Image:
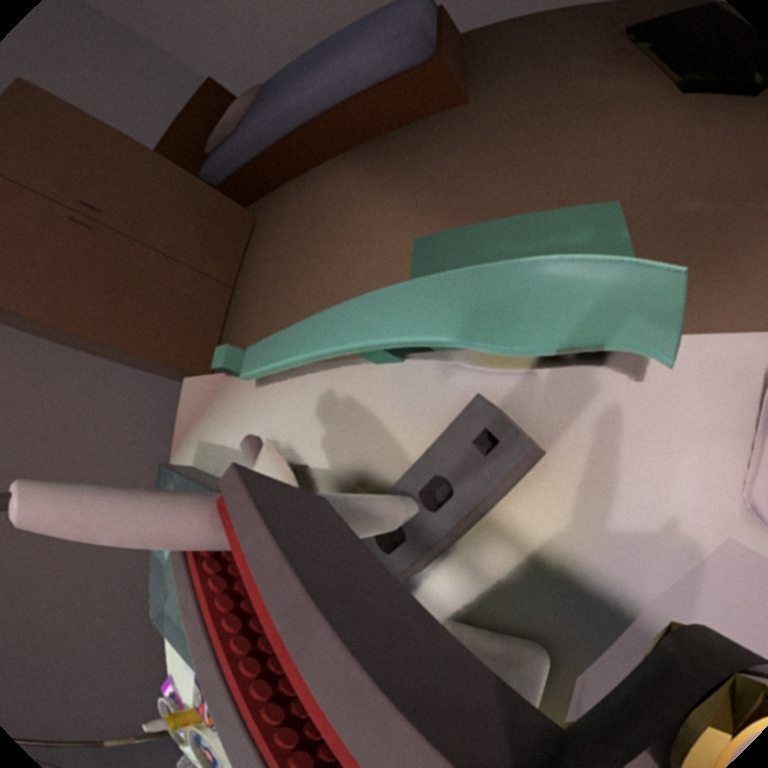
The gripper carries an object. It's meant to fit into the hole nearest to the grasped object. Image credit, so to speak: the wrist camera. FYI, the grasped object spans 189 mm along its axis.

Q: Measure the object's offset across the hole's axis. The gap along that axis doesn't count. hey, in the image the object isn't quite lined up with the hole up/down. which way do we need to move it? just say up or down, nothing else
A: up
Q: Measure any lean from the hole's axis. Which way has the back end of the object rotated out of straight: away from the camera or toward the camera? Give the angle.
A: Toward the camera, 10°
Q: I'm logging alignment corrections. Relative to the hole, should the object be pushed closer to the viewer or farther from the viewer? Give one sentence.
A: It should be pushed closer to the viewer.
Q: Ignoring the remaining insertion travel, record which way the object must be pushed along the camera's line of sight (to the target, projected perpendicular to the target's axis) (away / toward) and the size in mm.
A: Toward, 6.9 mm
